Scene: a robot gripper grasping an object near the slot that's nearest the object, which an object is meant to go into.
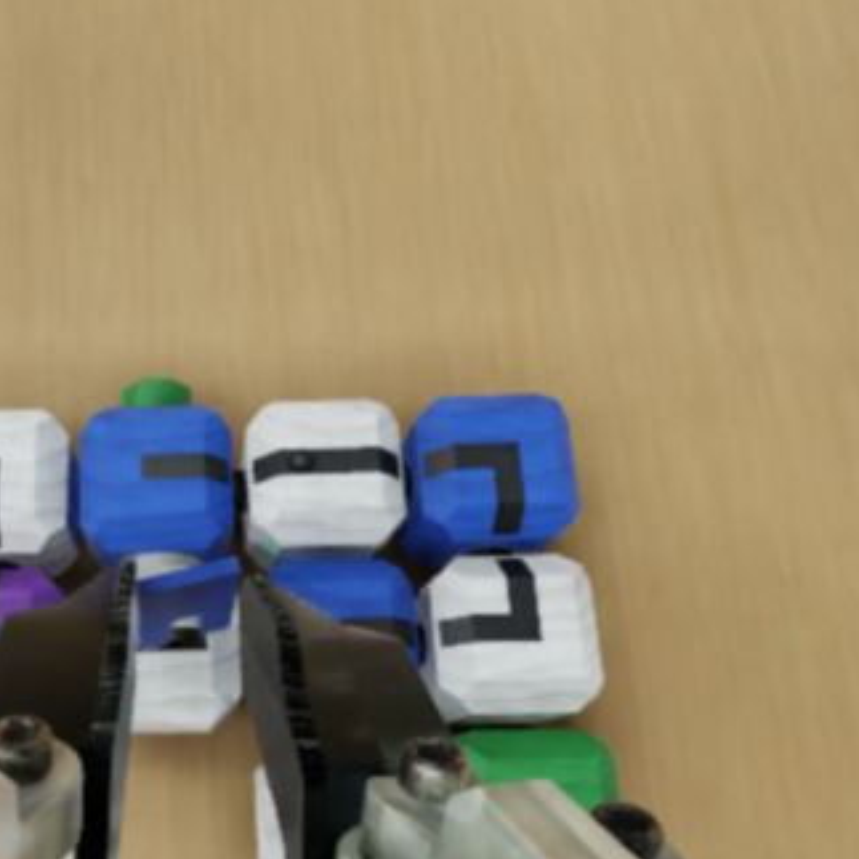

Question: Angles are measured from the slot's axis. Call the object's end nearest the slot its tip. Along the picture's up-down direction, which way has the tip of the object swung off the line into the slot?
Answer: Downward
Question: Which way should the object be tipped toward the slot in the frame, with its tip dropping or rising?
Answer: rising
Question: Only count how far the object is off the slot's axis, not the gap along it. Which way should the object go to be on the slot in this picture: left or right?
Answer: left
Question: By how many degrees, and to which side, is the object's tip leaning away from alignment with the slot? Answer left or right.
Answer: 3 degrees, left
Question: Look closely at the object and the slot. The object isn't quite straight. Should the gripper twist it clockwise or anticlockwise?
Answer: clockwise
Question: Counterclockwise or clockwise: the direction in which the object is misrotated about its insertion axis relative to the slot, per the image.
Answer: counterclockwise
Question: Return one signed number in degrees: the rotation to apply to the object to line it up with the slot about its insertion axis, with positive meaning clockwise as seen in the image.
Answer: 16
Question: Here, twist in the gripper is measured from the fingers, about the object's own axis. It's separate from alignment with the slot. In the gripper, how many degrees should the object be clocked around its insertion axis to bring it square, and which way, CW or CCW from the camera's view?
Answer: 18° CW
